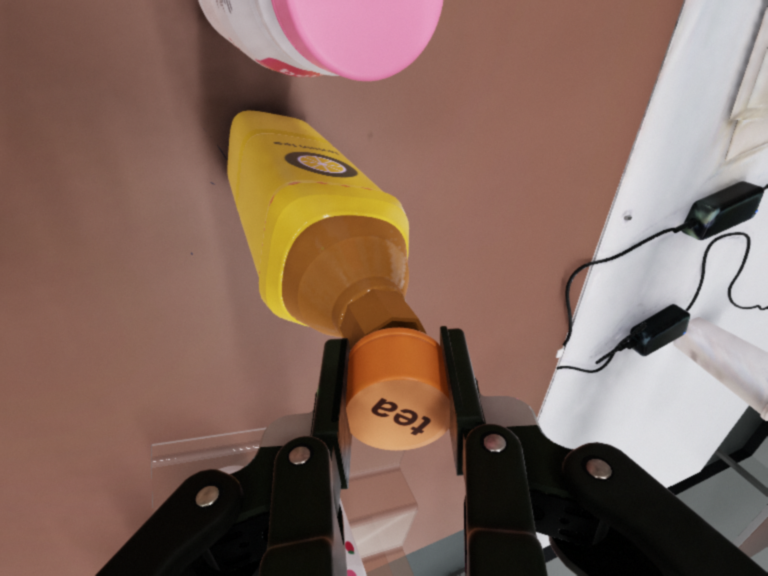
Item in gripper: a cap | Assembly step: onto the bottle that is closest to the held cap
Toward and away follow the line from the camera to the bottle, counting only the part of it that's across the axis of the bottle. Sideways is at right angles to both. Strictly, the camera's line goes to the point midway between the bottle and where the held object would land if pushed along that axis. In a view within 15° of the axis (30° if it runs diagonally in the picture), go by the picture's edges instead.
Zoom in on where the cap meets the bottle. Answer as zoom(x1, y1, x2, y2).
zoom(300, 270, 460, 430)
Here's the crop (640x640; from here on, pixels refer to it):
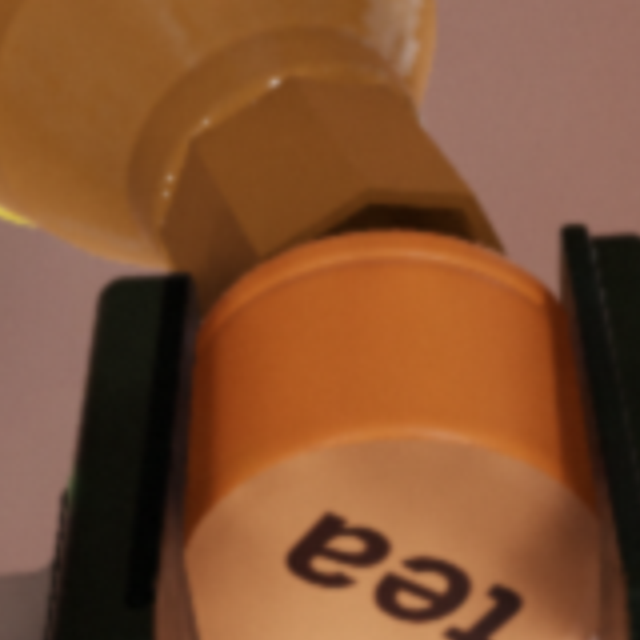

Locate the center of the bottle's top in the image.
(372, 312)

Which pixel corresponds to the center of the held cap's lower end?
(384, 373)

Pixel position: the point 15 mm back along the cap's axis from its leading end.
(392, 524)

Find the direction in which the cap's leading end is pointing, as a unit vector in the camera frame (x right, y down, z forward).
[-0.01, -0.57, 0.82]

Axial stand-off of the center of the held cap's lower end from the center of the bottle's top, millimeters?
6.4 mm

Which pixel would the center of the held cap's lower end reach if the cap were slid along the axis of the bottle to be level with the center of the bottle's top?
(352, 322)
